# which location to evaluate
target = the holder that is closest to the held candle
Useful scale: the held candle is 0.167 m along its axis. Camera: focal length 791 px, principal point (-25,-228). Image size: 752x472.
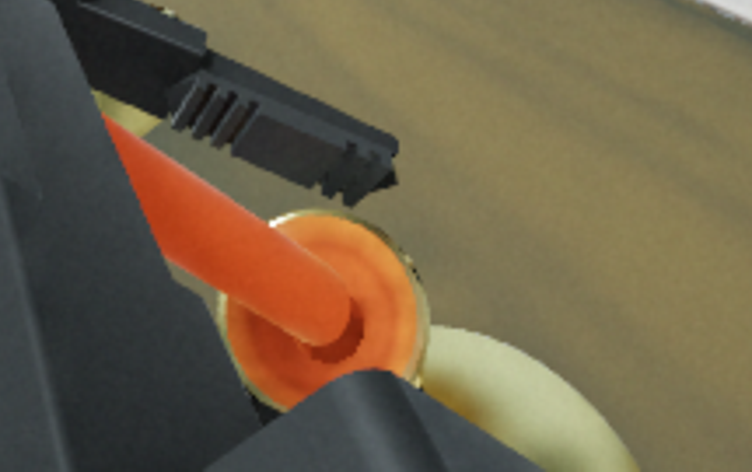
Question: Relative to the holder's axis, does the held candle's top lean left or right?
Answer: left

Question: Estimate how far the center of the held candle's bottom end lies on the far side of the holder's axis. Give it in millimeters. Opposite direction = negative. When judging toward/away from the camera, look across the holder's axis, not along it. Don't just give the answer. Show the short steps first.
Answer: Bottom at (318,303), holder at (314,305)
Gap along the axis ≈ 10.6 mm
Pushed straight in, it lands at (345,342)
Its miss has a component of 48.6 px towards the camera
Scale that way ≈ 6.61 px/mm
Offset = 48.6 / 6.61 = 7.4 mm
So: -7.4

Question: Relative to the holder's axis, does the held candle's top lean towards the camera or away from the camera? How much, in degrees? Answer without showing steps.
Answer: towards, 4 deg

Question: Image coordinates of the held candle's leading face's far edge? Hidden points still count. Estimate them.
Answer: (295,271)

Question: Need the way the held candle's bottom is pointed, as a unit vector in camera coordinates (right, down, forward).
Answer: [0.71, 0.60, 0.36]

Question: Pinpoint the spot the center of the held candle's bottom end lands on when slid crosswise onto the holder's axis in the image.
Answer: (287,267)

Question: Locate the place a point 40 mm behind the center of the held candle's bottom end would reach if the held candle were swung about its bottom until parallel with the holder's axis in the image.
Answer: (202,137)
